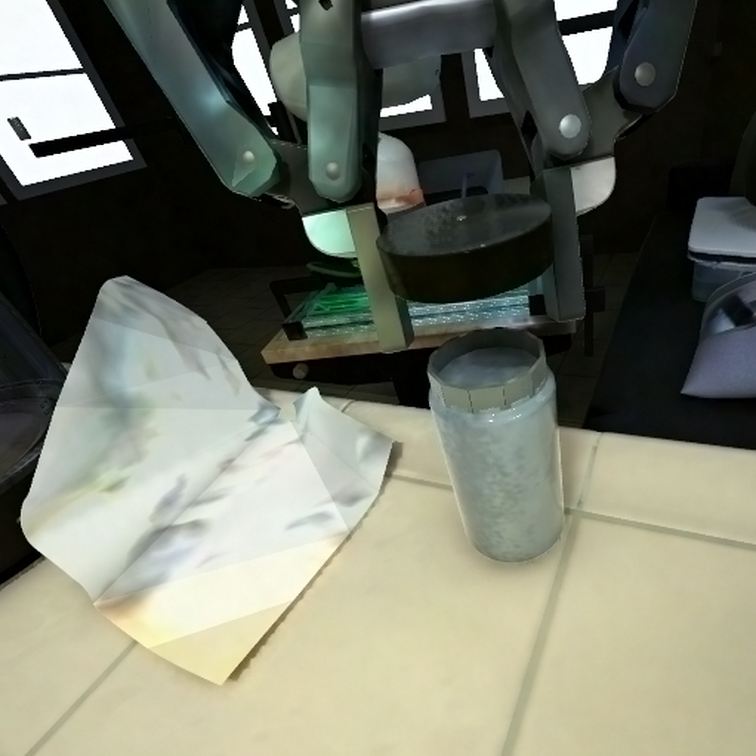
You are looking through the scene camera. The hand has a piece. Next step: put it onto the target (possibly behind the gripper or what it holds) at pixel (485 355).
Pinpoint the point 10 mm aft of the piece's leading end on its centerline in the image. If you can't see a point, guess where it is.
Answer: (463, 228)
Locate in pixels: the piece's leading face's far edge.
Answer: (466, 240)
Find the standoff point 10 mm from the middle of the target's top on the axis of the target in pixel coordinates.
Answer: (480, 327)
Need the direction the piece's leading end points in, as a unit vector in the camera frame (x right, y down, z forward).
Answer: [0.17, 0.77, 0.62]
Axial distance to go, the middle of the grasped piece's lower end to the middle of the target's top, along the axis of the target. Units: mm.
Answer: 31.4 mm
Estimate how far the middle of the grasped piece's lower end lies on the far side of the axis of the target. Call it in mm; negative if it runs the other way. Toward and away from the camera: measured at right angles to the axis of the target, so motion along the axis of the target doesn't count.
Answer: -7.1
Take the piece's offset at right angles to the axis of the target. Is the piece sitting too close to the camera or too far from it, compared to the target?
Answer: Too close
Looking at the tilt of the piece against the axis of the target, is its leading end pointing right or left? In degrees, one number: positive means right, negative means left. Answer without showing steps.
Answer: 1
